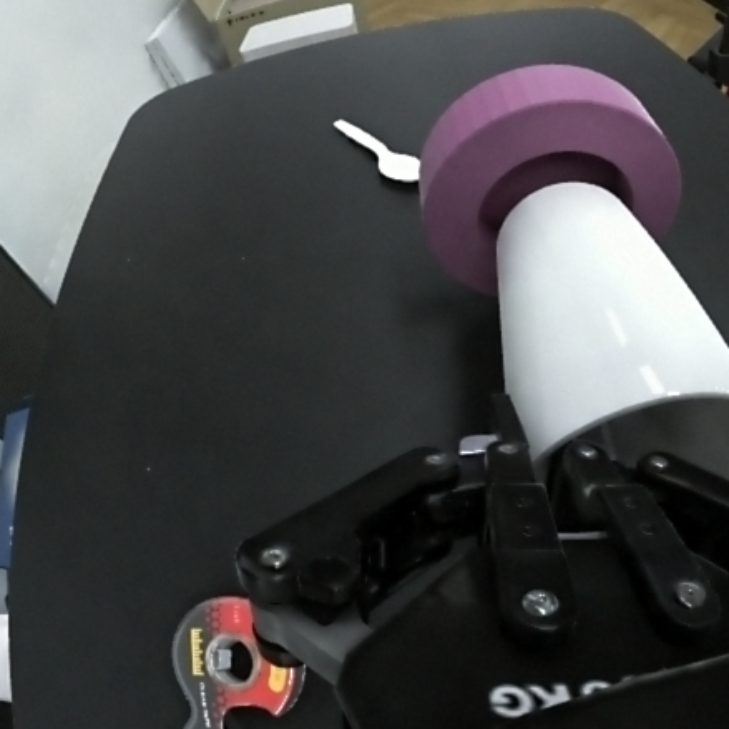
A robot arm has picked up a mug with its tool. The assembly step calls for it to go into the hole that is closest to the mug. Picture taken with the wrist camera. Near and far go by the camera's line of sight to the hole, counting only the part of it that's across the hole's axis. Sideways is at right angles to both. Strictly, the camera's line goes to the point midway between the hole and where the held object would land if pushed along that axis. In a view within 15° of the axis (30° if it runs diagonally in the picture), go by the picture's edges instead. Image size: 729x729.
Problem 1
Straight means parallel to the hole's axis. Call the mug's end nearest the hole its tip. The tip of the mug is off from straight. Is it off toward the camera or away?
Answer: away
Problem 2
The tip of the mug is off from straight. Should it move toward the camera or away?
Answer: toward
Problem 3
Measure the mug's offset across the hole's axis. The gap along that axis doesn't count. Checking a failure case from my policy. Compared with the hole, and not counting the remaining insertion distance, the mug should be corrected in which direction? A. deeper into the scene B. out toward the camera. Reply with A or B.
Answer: B
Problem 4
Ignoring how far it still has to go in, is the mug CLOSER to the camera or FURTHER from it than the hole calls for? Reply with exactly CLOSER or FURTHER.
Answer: FURTHER
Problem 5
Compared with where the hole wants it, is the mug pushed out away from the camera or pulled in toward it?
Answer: Pushed out
